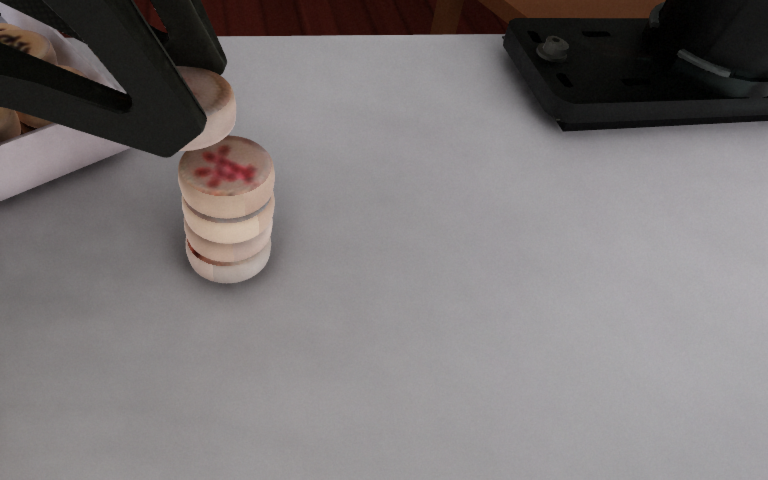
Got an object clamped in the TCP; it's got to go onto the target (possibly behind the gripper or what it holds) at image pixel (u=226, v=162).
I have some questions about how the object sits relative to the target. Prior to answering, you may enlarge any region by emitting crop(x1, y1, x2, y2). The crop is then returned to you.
crop(10, 0, 330, 320)
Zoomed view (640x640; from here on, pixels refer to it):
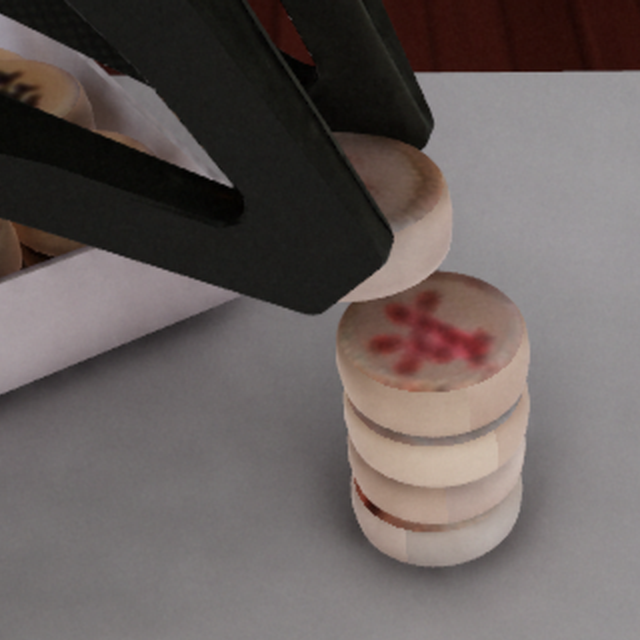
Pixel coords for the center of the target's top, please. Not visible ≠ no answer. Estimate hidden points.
(432, 325)
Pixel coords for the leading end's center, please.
(350, 246)
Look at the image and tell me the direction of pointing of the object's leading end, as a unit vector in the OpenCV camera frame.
[-0.11, 0.69, 0.72]
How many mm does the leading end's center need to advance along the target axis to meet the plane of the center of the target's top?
12.4 mm
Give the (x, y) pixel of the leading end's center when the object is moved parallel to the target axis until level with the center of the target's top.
(360, 317)
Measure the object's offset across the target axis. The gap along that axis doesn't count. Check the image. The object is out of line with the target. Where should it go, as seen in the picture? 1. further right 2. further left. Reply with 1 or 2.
1
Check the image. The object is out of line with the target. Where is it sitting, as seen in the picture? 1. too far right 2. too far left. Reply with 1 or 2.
2
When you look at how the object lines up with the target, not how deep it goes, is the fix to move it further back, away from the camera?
No
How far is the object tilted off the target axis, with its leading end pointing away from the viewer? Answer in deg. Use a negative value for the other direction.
-3
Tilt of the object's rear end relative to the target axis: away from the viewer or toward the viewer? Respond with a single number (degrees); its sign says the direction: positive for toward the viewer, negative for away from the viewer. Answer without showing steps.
-3
